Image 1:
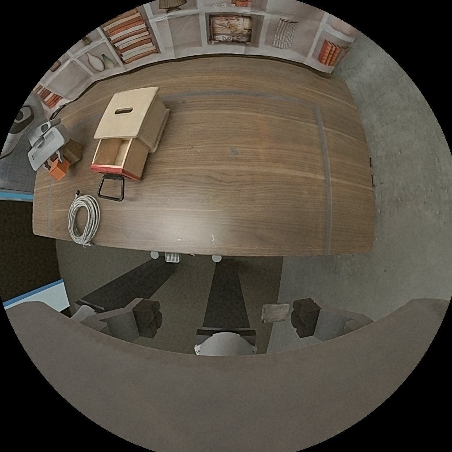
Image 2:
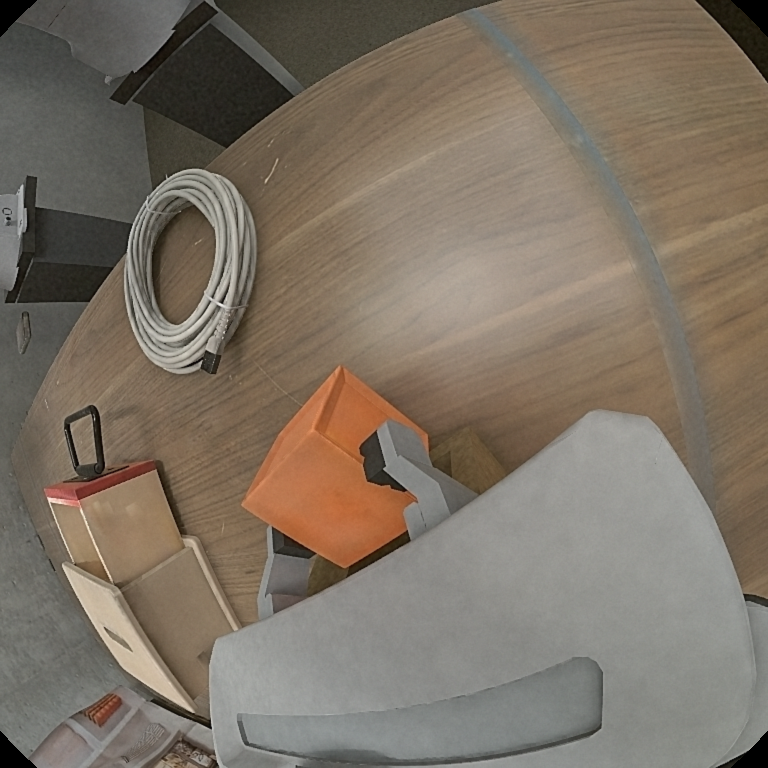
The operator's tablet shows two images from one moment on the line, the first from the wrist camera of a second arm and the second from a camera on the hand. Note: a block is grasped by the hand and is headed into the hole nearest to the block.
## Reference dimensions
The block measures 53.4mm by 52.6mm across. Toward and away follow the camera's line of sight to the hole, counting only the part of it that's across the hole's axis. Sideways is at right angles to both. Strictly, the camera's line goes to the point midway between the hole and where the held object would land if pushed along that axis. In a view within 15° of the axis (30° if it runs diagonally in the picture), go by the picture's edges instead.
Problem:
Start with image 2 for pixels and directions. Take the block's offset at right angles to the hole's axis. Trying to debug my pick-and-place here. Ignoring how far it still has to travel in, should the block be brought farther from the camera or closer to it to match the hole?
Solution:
Farther
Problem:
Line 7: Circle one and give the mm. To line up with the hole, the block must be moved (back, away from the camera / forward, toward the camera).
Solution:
Back, away from the camera, 2.5 mm
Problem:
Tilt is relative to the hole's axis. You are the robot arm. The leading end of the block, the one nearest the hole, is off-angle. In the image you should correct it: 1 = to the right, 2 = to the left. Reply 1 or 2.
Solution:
2
